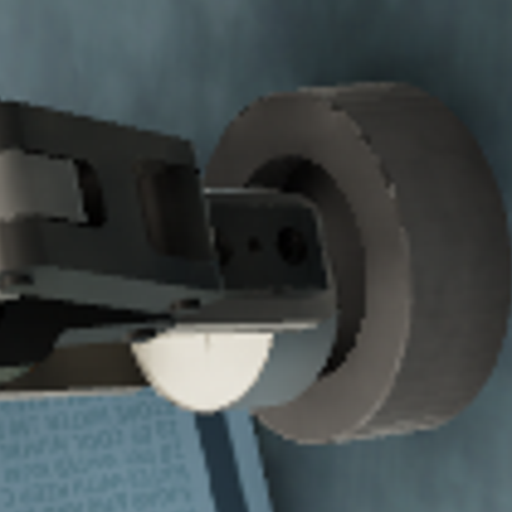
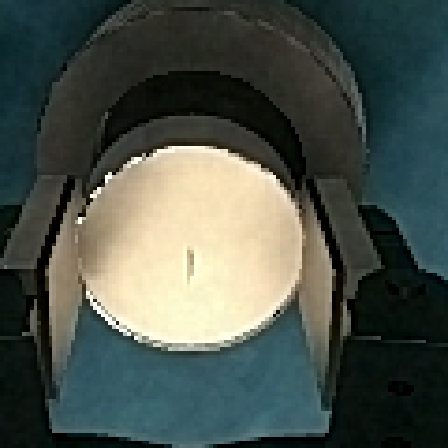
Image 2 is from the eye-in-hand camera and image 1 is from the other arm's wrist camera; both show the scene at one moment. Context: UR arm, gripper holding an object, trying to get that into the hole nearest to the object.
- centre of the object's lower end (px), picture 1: (261, 296)
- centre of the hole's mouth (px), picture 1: (295, 268)
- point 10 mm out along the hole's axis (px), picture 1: (247, 274)
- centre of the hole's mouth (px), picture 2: (197, 173)
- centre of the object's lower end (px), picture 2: (190, 214)
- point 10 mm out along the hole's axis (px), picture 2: (189, 196)
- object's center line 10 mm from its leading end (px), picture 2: (190, 240)
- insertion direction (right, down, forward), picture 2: [0.15, -0.30, 0.94]
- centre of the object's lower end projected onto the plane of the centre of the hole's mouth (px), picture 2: (197, 194)
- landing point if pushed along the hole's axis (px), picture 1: (300, 292)
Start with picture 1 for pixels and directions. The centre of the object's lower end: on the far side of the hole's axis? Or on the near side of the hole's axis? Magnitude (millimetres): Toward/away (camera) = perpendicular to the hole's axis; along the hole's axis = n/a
0.8 mm to the near side
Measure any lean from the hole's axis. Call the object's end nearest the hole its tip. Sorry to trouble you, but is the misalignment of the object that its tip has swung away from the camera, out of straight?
Yes
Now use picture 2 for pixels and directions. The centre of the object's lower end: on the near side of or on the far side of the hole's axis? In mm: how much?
4.1 mm to the far side
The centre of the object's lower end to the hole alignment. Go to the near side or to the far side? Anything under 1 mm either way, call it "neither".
near side
